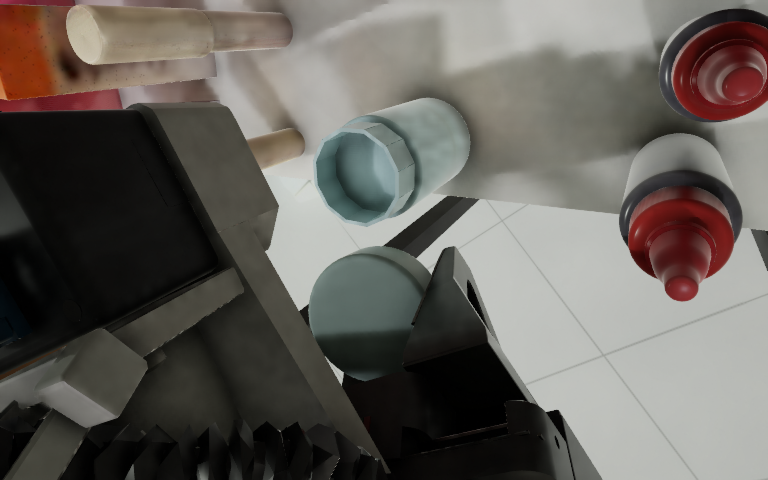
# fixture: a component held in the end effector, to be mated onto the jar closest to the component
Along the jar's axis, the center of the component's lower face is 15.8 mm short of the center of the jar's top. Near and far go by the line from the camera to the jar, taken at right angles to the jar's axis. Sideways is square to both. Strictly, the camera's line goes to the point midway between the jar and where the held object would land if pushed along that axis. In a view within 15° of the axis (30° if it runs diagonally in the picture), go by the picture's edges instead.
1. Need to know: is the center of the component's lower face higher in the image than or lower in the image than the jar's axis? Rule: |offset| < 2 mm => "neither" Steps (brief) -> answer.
Leading end at x=384, y=305, jar at x=354, y=178
Gap along the axis ≈ 15.8 mm
Pushed straight on, it lands at x=404, y=285
Its miss has a component of 115.8 px toward the bottom of the picture
Scale that way ≈ 2.77 px/mm
Offset = 115.8 / 2.77 = 41.8 mm
Answer: lower

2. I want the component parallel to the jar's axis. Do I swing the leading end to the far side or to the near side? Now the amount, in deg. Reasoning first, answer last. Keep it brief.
If it were straight, the component would be seen about 41° from end-on
It's seen about 26° from end-on
Its rear end leans 41 - 26 = 15° to the near side, so its leading end points to the far side
Answer: near side, 15 deg

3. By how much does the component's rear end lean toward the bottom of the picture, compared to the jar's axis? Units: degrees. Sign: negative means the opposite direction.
-5
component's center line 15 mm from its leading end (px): x=367, y=319
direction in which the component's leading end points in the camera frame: [0.34, -0.16, 0.93]
